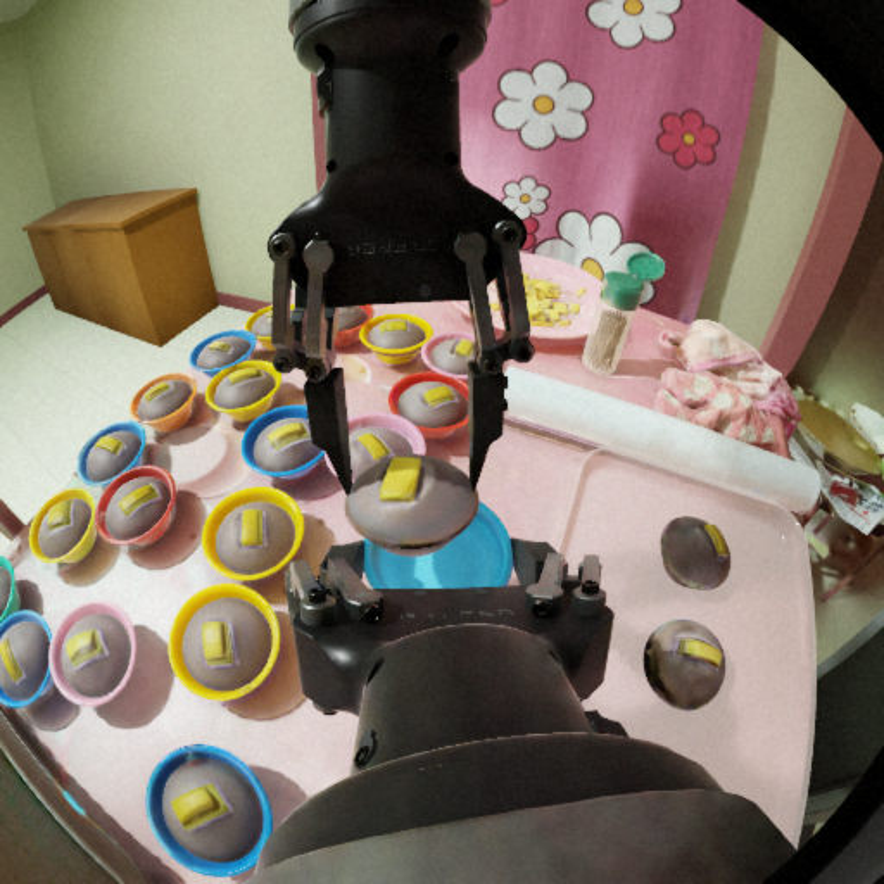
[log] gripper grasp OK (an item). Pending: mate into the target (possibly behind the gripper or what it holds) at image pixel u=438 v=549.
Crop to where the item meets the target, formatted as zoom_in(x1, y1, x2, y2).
zoom_in(320, 430, 590, 700)
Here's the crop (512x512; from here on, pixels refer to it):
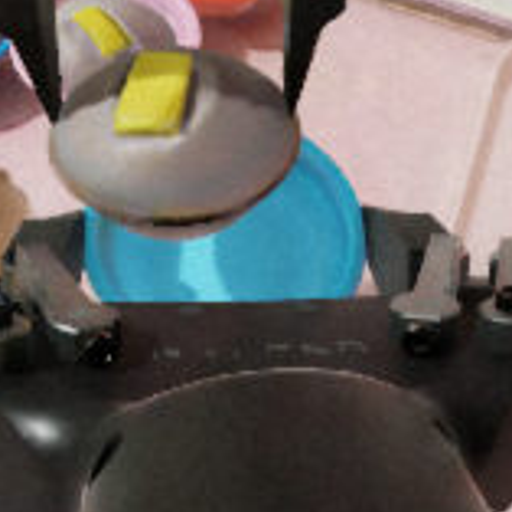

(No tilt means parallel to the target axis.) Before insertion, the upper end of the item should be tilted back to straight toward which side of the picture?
Right

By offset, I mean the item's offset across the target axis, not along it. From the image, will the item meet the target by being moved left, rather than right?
No

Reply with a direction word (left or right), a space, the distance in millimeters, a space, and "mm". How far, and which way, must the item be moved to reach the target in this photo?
right 12 mm

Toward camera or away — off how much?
7 mm away from the camera.

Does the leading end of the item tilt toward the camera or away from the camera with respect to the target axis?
toward

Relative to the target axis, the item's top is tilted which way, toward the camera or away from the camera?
away
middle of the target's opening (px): (225, 226)
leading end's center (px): (179, 183)
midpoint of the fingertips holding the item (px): (175, 124)
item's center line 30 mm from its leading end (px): (171, 92)
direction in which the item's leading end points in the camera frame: [0.02, 0.83, 0.55]
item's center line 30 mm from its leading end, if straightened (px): (179, 112)
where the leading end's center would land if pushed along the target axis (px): (180, 202)
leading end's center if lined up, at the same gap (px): (226, 208)
